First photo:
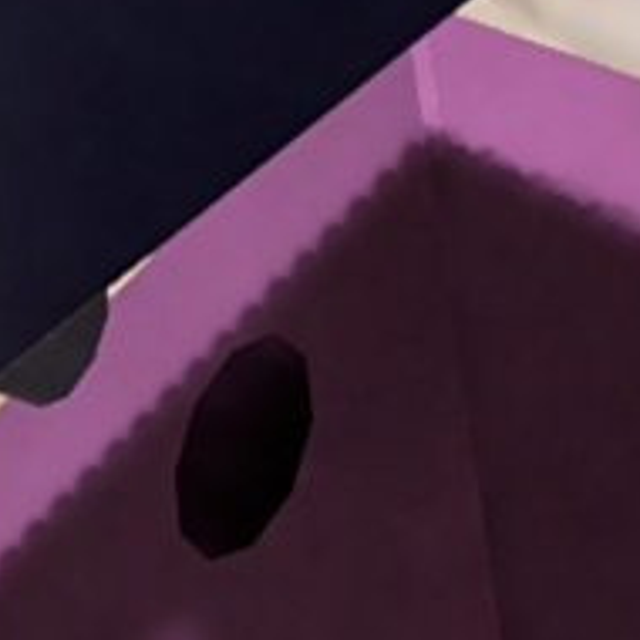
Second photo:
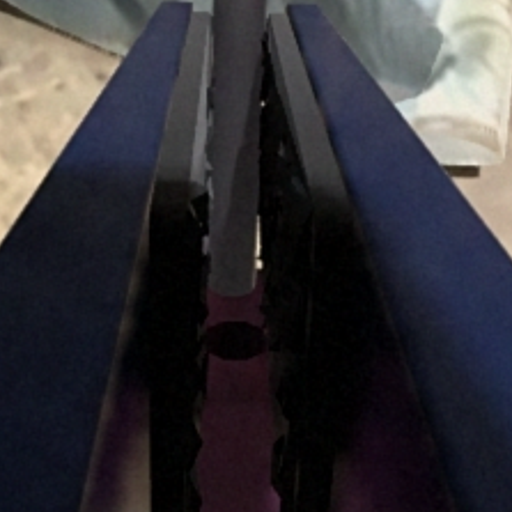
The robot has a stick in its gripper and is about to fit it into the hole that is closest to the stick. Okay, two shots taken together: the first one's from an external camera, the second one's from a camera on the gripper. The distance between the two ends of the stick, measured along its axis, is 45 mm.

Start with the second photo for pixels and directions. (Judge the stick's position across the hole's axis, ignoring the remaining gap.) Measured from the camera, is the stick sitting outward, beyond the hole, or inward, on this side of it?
Inward
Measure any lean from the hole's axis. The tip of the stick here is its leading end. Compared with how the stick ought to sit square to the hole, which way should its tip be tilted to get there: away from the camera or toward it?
Toward it
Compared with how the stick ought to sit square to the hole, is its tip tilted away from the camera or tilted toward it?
Away from the camera
